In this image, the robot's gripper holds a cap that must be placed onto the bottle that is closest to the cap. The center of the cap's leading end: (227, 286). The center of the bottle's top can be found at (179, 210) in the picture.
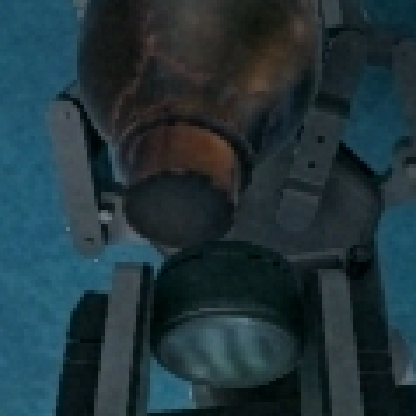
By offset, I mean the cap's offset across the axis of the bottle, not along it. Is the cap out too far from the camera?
No
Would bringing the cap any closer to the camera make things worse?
Yes
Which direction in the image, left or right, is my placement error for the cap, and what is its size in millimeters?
Right, 11.3 mm
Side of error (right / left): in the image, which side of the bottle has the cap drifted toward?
Right
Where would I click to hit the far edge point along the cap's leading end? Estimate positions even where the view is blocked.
(222, 327)
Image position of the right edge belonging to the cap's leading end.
(300, 290)
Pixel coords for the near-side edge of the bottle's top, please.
(181, 168)
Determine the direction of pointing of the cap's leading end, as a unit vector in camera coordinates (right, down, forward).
[-0.04, -0.71, 0.70]
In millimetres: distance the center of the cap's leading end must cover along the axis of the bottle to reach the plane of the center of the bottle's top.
23.5 mm
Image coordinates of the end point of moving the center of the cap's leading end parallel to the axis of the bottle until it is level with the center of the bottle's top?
(232, 200)
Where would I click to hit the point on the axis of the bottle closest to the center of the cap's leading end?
(169, 295)
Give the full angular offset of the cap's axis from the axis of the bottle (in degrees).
2.3
